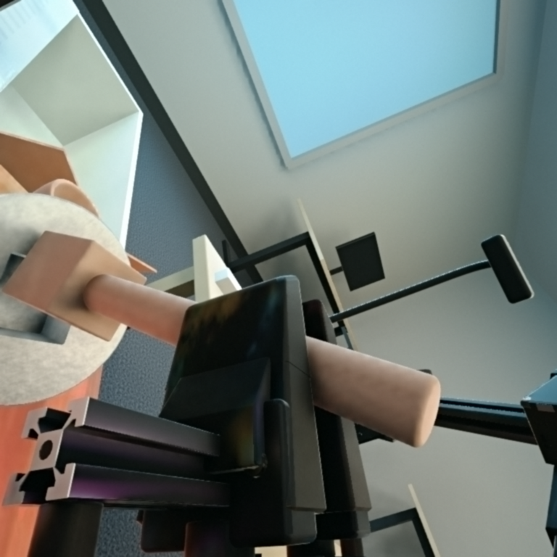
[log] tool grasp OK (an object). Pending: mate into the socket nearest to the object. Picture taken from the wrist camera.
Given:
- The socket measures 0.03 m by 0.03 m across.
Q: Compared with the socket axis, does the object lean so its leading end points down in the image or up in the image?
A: up
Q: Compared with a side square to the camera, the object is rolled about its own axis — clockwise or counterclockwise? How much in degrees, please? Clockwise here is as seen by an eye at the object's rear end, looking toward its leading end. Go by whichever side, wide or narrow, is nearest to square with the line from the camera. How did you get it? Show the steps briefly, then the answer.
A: Across its leading end, its midline runs from [33, 307] to [73, 248]
Square to the camera, that would run from [39, 309] to [68, 245]
So it's rolled about 11° clockwise
=> clockwise, 11°
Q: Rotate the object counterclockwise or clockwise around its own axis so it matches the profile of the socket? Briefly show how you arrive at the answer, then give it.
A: Across its leading end, its midline runs from [33, 307] to [73, 248]
Matched to the socket, that would run from [41, 310] to [66, 245]
So it's rolled about 13° clockwise
=> counterclockwise
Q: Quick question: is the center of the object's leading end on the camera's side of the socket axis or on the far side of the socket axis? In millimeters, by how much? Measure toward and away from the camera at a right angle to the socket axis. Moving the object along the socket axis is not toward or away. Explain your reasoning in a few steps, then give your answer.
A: Leading end at [54, 277], socket at [39, 301]
Gap along the axis ≈ 3.5 mm
Pushed straight in, it lands at [50, 276]
Its miss has a component of 0.2 px away from the camera
Scale that way ≈ 2.71 px/mm
Offset = 0.2 / 2.71 = 0.1 mm
=> far side, 0.1 mm
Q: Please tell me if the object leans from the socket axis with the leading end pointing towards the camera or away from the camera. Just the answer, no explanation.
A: towards
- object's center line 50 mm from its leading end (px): [133, 303]
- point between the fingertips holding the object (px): [257, 306]
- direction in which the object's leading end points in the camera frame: [-0.81, -0.17, 0.56]
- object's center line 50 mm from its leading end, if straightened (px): [125, 295]
